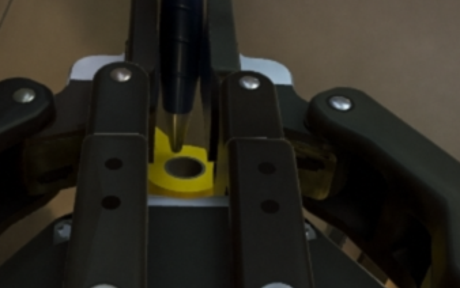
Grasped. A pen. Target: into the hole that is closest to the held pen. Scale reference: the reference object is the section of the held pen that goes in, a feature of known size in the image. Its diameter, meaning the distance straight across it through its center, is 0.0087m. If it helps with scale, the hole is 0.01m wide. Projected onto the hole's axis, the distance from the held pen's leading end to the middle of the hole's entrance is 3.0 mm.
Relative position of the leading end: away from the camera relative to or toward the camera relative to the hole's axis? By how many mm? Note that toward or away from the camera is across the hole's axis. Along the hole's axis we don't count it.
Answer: 3.8 mm away

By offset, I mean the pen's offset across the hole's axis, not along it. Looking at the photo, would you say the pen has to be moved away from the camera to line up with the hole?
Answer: No

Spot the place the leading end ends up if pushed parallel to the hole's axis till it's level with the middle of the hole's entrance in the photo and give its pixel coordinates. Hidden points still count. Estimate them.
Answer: [175, 159]

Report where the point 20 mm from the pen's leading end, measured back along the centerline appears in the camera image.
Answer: [178, 90]

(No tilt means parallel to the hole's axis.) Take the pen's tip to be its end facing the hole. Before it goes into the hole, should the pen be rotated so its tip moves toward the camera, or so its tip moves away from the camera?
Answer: It should be rotated so its tip moves toward the camera.

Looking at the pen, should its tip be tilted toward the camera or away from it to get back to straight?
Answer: toward

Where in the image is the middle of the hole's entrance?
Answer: [185, 167]

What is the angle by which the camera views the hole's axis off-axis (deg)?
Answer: 57

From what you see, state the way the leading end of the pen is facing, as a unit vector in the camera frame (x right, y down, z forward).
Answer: [-0.06, 0.81, 0.59]

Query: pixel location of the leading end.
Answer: [176, 150]

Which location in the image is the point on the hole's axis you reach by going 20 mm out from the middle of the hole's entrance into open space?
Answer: [188, 105]

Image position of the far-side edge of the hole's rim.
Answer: [185, 157]
